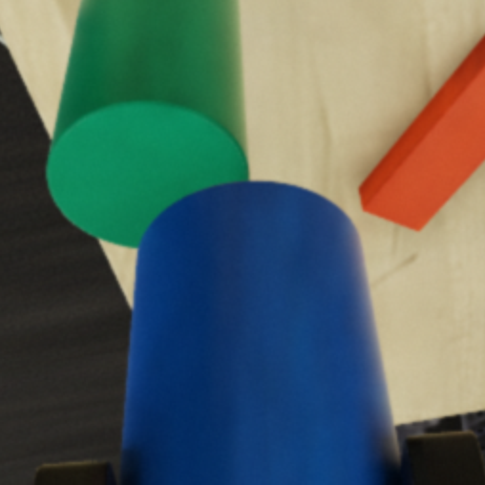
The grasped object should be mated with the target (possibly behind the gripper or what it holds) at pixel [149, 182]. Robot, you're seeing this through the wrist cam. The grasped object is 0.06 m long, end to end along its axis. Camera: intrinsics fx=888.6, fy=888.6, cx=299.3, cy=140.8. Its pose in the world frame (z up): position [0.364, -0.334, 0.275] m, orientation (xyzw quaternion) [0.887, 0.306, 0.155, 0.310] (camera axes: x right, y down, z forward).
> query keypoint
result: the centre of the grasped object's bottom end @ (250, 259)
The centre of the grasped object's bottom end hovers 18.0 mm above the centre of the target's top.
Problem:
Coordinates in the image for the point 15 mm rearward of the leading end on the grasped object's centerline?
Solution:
(255, 355)
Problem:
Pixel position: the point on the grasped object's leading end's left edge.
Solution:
(136, 260)
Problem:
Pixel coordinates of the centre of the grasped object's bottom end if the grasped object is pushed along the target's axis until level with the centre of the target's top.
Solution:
(245, 168)
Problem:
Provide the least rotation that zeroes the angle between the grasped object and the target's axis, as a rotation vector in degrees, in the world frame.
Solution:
[-1, 0, 0]
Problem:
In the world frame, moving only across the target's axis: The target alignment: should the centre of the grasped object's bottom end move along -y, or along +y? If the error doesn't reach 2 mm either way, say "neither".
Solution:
-y
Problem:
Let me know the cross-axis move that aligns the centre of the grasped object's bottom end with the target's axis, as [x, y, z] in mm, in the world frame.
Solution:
[-9.7, -10.4, 0.0]
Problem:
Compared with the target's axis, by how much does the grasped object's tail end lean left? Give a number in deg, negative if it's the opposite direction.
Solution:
0
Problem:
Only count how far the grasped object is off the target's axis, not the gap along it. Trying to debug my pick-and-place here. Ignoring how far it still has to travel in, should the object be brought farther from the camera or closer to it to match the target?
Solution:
Farther
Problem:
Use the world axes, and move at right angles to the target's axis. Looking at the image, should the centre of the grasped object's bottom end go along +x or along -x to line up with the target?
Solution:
-x
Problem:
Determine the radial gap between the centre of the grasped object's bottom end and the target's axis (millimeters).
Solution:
14
